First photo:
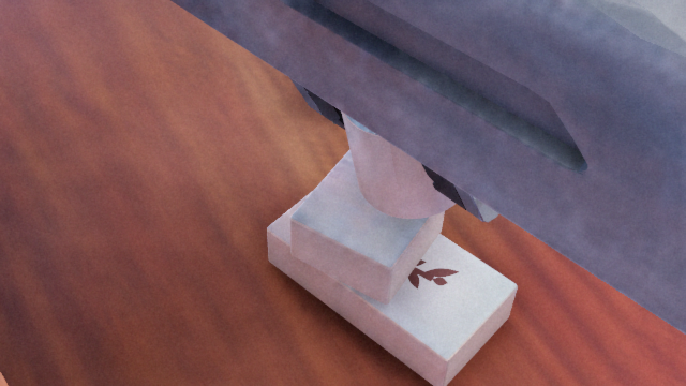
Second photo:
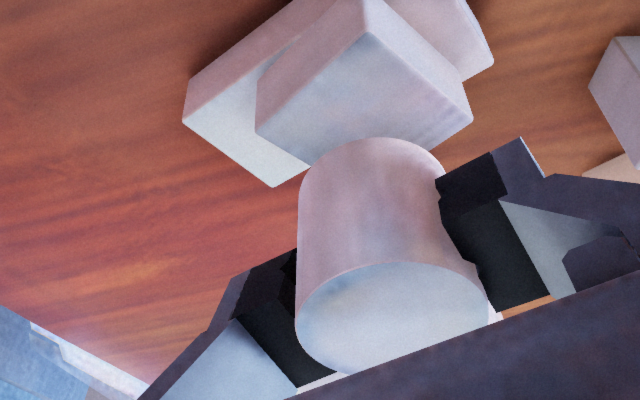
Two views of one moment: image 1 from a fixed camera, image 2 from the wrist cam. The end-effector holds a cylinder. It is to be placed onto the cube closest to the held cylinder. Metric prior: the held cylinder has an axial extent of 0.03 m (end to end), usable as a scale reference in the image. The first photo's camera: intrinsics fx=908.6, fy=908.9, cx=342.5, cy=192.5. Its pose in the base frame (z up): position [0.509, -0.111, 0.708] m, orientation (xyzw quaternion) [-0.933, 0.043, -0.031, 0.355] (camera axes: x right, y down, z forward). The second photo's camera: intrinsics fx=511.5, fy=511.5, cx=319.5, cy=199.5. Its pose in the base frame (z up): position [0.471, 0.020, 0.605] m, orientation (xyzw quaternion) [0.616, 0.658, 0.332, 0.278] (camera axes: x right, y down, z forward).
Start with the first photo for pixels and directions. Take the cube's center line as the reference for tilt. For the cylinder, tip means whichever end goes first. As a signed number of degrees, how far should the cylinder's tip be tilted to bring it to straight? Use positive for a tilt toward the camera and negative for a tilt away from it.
+5°

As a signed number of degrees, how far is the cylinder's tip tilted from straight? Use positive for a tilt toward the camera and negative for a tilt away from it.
-5°

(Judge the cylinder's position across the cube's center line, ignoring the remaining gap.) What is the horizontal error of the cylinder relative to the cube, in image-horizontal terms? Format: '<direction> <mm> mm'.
right 10.4 mm

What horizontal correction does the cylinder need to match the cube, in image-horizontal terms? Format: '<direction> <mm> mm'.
left 10.4 mm

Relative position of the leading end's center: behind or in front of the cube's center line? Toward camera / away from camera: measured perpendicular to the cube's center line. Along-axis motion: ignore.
Behind

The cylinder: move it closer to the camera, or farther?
Closer
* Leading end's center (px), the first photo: [415, 172]
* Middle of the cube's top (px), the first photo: [370, 204]
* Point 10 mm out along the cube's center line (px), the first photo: [372, 177]
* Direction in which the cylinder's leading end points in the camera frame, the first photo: [0.16, 0.61, 0.78]
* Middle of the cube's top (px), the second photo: [364, 127]
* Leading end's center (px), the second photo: [373, 199]
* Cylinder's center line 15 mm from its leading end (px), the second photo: [381, 255]
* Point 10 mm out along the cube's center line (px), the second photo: [369, 167]
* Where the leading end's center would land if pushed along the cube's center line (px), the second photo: [369, 168]
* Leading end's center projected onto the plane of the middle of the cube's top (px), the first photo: [412, 193]
